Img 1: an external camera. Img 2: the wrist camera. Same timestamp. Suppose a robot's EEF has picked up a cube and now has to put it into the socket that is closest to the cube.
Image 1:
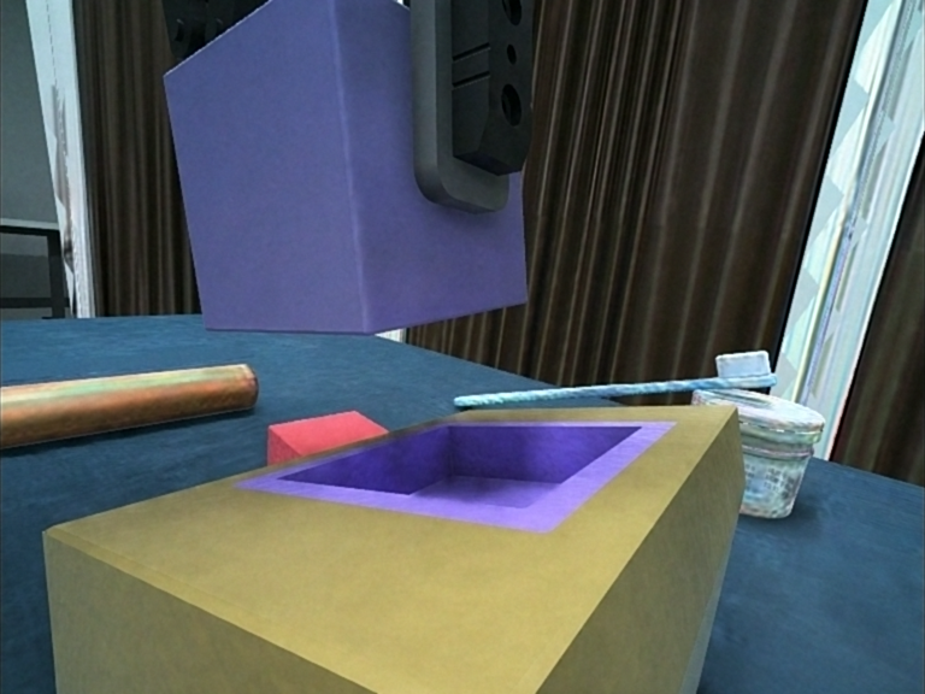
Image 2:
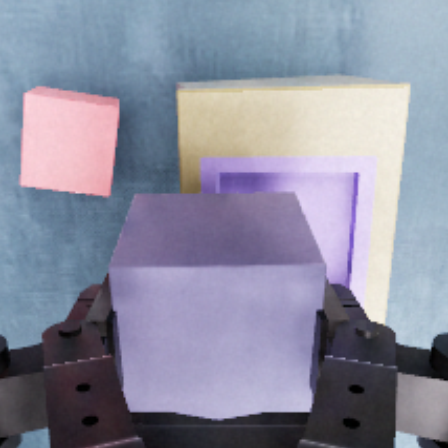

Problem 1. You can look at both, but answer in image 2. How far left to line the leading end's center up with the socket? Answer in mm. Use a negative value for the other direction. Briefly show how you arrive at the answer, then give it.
Leading end at (214, 264), socket at (283, 240)
Gap along the axis ≈ 29.0 mm
Pushed straight in, it lands at (224, 239)
Its miss has a component of 58.9 px left
Scale that way ≈ 2.66 px/mm
Offset = 58.9 / 2.66 = 22.1 mm
=> -22.1
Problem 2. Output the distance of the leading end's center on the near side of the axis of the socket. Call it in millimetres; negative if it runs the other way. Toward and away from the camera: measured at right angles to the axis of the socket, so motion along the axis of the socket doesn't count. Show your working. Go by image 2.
Image 2: leading end at (214, 264), socket at (283, 240)
Image 1: leading end at (374, 316), socket at (470, 451)
Let g be the gap along the axis, d the offset away from image 2's camera, and s the offset to the right in image 2
s ≈ -22.2 mm
In image 2 it looks 7.9 mm out along the axis: 0.29 g + 0.94 d + 0.18 s = 7.9
In image 1 it looks 31.1 mm out along the axis: 0.98 g - 0.14 d - 0.14 s = 31.1
Solving: g = 29.1 mm, d = 3.7 mm
=> -3.7
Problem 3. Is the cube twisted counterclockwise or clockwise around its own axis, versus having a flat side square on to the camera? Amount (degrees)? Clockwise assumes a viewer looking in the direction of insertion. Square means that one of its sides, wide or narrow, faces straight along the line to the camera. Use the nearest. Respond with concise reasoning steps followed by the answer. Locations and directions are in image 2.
Across its leading end, its midline runs from (139, 265) to (290, 264)
Square to the camera, that would run from (139, 266) to (290, 262)
So it's rolled about 1° clockwise
=> Clockwise, 1 degree
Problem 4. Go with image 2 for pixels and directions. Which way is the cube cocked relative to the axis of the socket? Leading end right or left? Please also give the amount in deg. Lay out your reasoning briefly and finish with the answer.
Leading end at (214, 264)
50 mm back along its center line: (216, 355)
If it were straight, that would be at (190, 333)
The difference has a component of 29.8 px right
At about 4.05 px/mm, that's 29.8 / 4.05 = 7.4 mm
Its back end leans asin(7.4 / 50) = 9° that way, so its leading end points left
=> Left, 9 degrees
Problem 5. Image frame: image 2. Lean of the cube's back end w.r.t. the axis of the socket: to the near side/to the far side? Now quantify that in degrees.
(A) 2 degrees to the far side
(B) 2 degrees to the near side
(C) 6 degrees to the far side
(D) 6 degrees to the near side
C
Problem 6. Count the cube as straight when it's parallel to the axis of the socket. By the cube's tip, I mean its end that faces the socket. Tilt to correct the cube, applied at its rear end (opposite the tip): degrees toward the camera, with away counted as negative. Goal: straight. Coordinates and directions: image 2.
6°
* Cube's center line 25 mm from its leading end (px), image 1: (361, 199)
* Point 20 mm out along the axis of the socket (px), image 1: (459, 347)
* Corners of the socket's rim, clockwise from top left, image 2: (215, 172), (359, 172), (348, 305), (217, 300)
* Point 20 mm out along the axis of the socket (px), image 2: (283, 258)
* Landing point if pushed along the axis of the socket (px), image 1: (387, 447)
